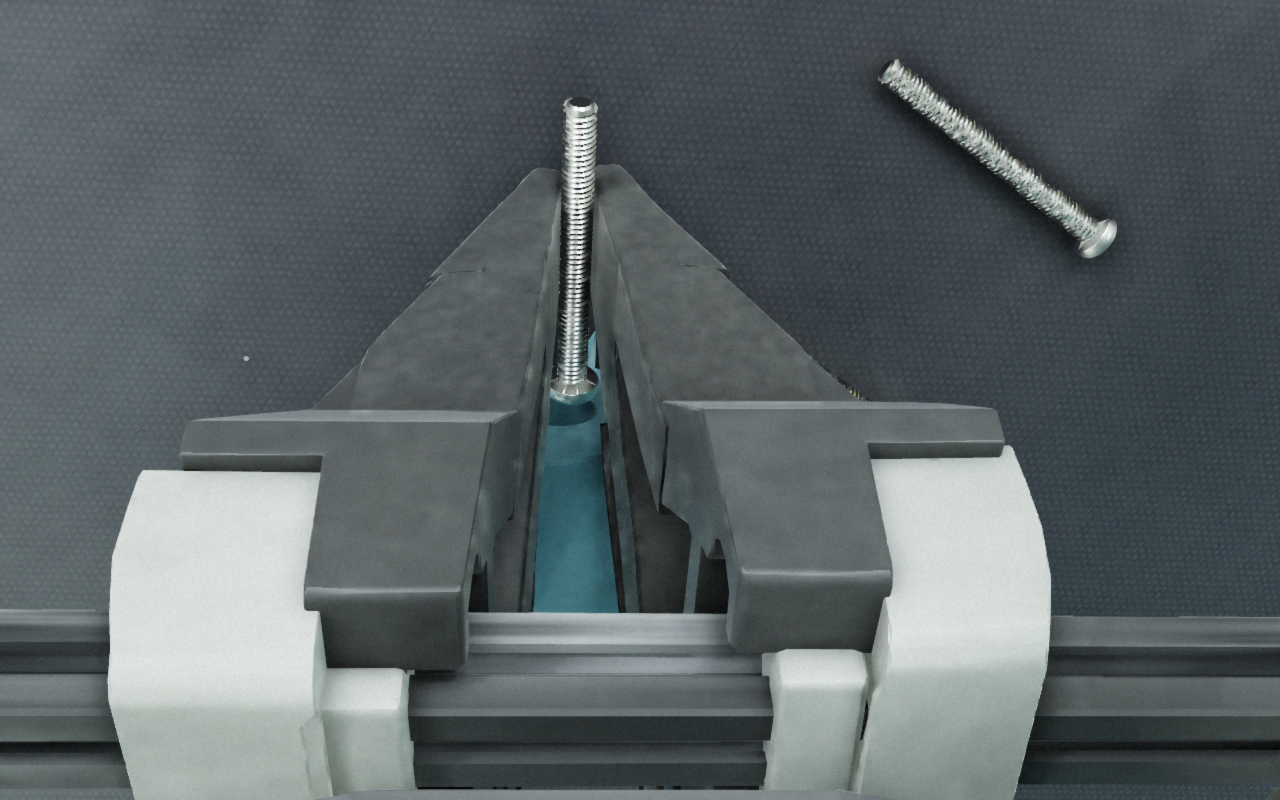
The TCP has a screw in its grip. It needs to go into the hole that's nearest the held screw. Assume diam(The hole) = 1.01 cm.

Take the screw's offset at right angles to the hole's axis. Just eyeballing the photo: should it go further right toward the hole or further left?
It should go further left.

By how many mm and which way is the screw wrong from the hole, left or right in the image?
1.5 mm right

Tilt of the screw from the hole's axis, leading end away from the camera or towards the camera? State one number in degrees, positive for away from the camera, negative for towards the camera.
14

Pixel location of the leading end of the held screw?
(571, 394)

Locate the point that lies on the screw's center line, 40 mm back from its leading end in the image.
(580, 122)

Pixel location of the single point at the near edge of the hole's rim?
(558, 426)

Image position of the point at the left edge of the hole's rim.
(520, 408)

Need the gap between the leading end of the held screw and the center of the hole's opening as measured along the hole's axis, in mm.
2.4 mm

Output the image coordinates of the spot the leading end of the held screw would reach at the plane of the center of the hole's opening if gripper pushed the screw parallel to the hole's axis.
(570, 410)
